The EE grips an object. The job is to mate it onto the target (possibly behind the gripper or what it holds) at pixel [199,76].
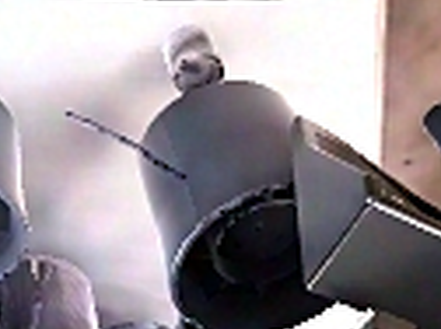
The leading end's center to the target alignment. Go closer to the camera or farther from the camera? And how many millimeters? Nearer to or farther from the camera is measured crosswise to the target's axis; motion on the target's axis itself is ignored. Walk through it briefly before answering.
Leading end at (221, 153), target at (199, 76)
Gap along the axis ≈ 32.2 mm
Pushed straight on, it lands at (198, 92)
Its miss has a component of 14.5 px farther from the camera
Scale that way ≈ 2.36 px/mm
Offset = 14.5 / 2.36 = 6.1 mm
Answer: 6.1 mm closer

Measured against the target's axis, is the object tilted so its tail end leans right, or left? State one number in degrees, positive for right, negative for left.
3
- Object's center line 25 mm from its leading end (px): (247, 204)
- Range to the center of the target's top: 24.0 cm
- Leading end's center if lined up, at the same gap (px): (222, 136)
